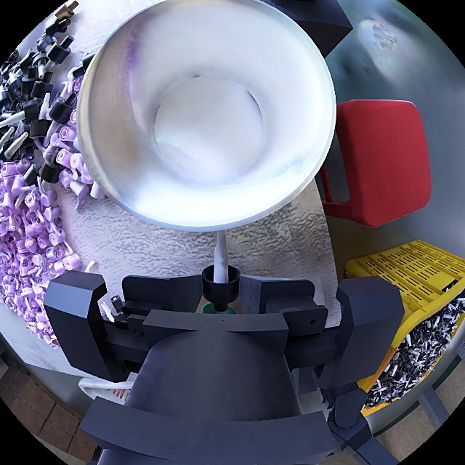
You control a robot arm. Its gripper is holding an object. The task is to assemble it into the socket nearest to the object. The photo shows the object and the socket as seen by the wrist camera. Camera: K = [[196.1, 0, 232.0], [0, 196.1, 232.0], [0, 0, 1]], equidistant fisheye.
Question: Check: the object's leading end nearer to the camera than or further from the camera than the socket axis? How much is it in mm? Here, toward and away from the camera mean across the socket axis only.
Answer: 2.1 mm nearer
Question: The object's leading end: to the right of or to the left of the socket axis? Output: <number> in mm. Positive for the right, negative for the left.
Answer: -1.1
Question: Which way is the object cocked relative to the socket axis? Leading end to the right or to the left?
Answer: right
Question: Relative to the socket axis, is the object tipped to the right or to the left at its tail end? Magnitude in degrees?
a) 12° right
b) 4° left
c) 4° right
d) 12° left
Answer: d
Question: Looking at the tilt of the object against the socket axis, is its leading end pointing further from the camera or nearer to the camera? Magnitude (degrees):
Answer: 3° further
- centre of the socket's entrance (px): (219, 313)
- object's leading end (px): (220, 306)
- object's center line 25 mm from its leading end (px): (221, 283)
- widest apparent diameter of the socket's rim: 35 px
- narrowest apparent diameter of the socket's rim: 23 px
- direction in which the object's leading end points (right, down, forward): [-0.04, 0.94, 0.33]
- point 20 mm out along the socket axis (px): (224, 297)
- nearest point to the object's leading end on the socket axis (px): (222, 305)
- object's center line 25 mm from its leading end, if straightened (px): (227, 284)
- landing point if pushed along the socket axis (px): (218, 314)
